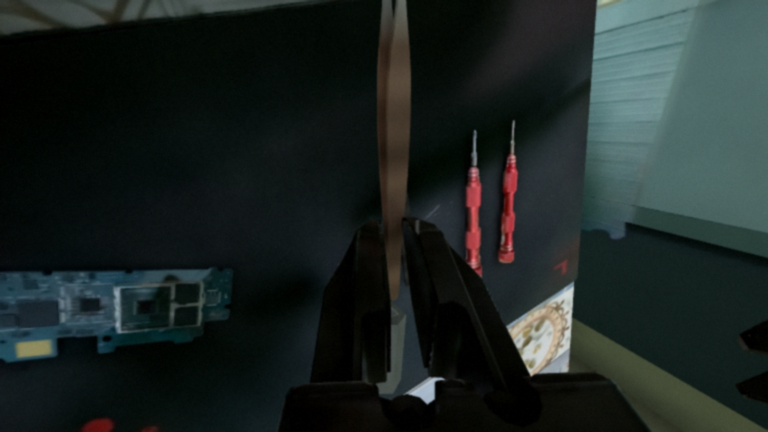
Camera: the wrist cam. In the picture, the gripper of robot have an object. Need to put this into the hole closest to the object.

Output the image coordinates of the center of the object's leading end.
(393, 298)
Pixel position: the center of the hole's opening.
(386, 313)
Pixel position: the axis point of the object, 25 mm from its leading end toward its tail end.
(393, 254)
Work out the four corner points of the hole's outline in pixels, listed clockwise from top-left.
(376, 313), (391, 308), (397, 314), (381, 319)
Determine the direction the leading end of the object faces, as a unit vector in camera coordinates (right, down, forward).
[0.02, 0.89, 0.46]
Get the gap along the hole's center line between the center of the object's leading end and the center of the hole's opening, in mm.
10.7 mm
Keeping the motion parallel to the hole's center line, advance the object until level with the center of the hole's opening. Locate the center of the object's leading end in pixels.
(392, 317)
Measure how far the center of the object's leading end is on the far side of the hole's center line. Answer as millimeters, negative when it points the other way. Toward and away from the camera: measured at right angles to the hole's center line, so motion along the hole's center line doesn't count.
-2.7
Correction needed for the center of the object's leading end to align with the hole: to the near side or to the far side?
Far side
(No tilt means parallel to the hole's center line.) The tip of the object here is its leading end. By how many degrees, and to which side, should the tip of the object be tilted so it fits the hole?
3° to the left
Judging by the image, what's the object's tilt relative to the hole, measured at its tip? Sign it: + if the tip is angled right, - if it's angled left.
3°
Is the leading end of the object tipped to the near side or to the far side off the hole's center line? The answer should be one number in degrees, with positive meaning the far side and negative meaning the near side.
+12
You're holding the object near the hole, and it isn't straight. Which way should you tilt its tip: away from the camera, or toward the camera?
toward
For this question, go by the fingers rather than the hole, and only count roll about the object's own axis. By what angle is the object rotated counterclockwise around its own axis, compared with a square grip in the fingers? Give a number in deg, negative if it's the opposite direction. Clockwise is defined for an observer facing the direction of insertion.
+29
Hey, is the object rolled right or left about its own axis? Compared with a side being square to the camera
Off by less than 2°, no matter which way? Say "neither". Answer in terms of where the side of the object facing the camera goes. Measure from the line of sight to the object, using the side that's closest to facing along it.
Right
